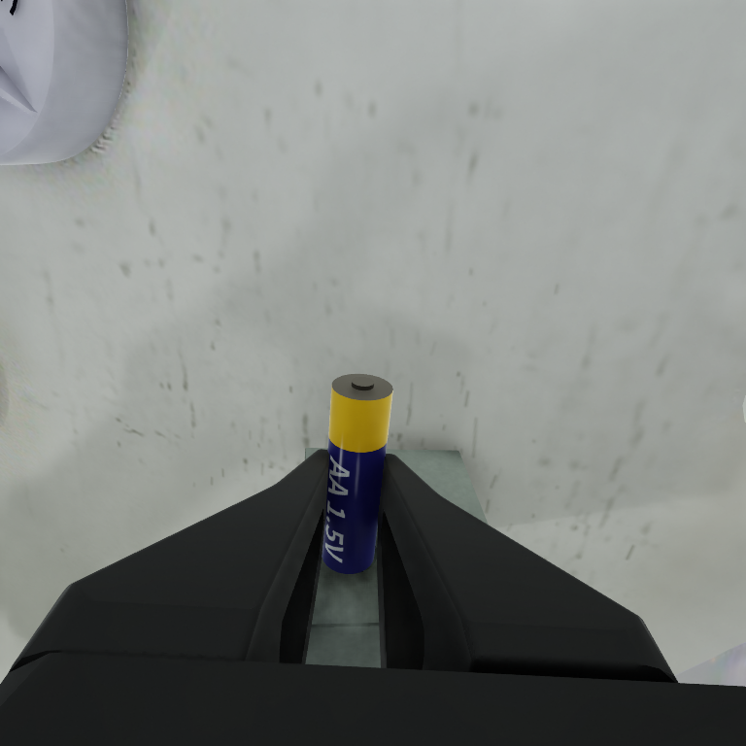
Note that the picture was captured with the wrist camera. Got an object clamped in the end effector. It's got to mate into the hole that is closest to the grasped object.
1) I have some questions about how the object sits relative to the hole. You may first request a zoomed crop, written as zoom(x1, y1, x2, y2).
zoom(150, 370, 470, 690)
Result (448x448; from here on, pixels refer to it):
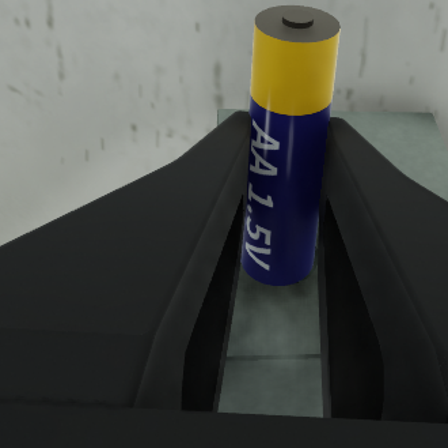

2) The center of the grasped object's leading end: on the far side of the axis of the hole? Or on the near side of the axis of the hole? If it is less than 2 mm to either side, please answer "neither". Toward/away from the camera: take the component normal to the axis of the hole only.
Near side

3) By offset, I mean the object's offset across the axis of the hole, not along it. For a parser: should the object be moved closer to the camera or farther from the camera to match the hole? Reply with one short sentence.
It should be moved farther from the camera.

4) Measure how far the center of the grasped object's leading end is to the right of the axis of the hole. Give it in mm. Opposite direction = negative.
-1

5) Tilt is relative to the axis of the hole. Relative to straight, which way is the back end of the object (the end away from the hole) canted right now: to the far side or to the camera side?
Far side
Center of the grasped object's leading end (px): x=277, y=258
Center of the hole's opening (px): x=280, y=254
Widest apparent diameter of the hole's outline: 76 px
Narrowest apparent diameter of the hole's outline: 60 px
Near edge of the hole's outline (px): x=277, y=285
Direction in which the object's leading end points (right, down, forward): [-0.09, 0.91, 0.40]
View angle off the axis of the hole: 42°
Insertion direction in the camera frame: [-0.09, 0.88, 0.47]
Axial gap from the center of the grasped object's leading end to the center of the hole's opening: 4 mm
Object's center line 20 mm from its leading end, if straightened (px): x=284, y=175
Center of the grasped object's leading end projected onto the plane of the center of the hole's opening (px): x=275, y=274
